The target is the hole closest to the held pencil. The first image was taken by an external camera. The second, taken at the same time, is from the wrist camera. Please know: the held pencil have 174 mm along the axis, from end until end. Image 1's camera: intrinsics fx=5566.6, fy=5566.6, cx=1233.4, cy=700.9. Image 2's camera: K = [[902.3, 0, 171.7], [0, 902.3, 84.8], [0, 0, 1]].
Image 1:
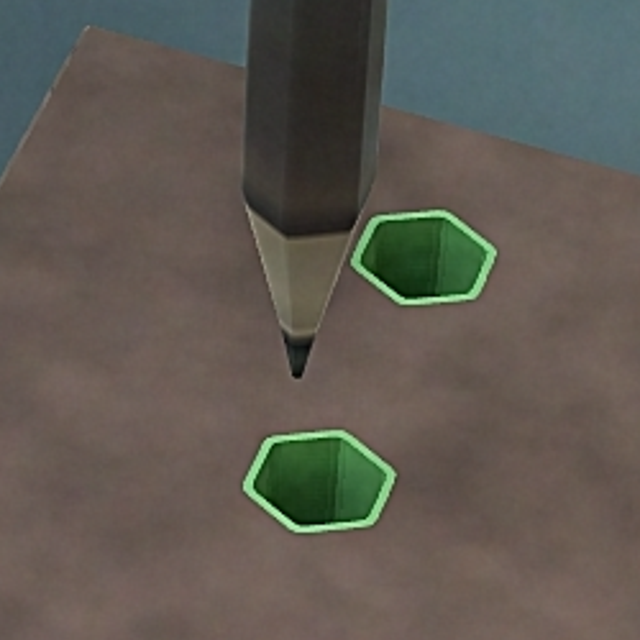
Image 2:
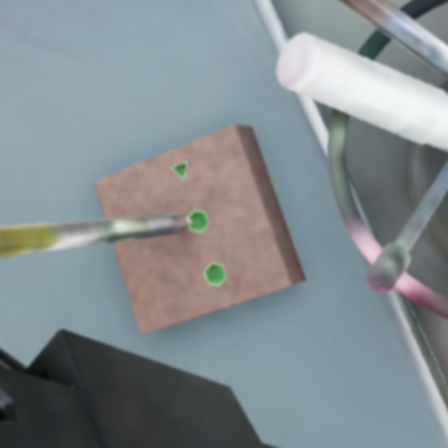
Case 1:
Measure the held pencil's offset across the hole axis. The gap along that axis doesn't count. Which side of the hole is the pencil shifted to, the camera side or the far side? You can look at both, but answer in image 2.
The camera side, 1.8 mm.
